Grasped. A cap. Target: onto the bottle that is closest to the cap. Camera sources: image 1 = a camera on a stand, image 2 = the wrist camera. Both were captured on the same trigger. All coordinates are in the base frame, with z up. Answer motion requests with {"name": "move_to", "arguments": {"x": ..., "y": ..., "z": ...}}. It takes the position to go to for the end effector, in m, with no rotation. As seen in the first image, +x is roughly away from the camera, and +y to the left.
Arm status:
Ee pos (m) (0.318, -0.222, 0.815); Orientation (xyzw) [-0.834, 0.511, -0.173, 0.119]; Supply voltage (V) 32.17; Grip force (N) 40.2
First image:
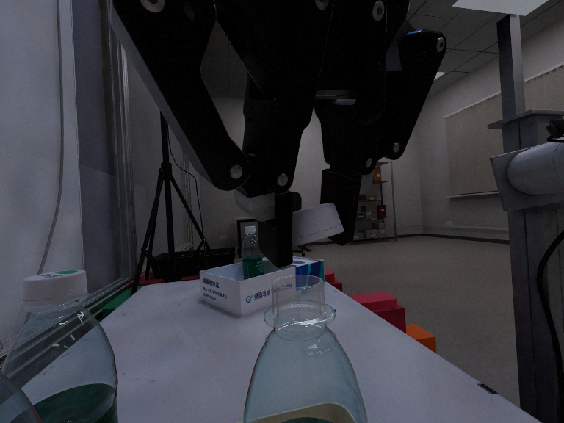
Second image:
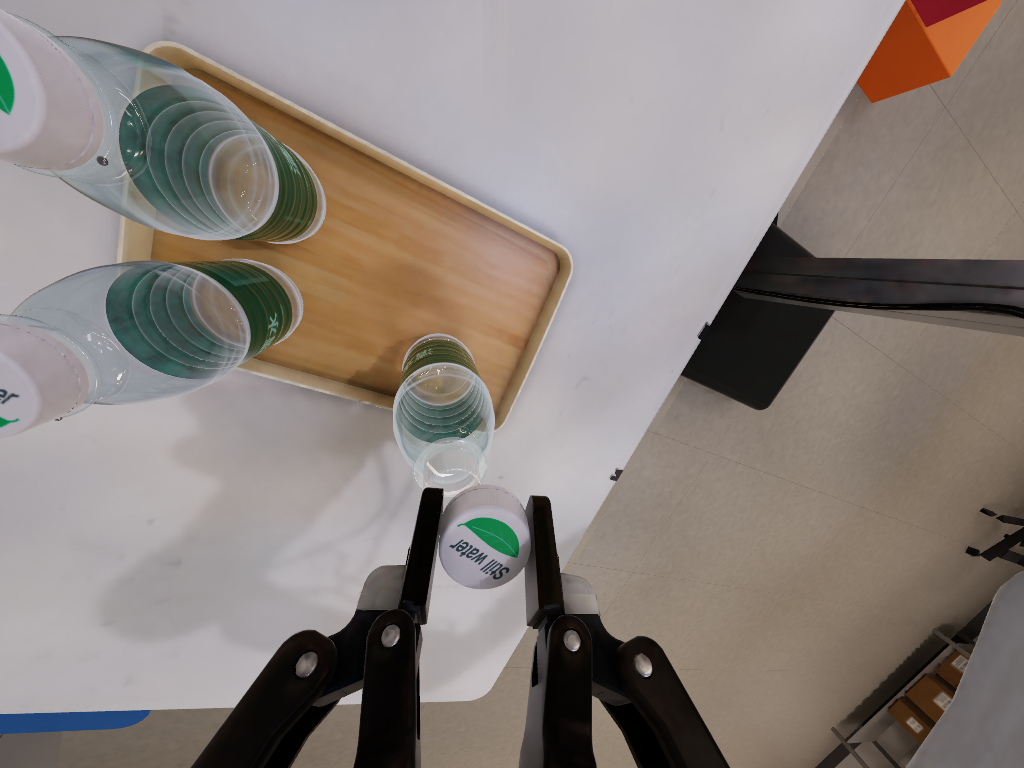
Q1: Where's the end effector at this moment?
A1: (0.318, -0.222, 0.815)
